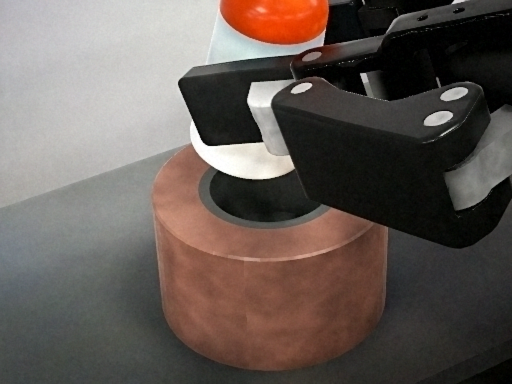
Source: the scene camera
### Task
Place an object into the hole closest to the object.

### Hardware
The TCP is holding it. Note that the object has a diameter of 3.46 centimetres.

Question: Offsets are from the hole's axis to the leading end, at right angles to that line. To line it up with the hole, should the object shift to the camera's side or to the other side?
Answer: the camera's side
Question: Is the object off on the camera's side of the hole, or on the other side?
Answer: the other side
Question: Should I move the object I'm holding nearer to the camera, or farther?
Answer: I should move it nearer.
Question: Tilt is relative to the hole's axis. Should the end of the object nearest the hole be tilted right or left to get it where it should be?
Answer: right
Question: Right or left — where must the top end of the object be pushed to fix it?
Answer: It must be pushed to the left.
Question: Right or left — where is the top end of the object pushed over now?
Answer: It is pushed over to the right.
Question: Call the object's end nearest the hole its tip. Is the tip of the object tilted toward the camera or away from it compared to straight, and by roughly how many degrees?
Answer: Away from the camera, 7°
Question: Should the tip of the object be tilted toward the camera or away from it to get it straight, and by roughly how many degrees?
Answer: Toward the camera, 7°
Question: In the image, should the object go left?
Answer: No
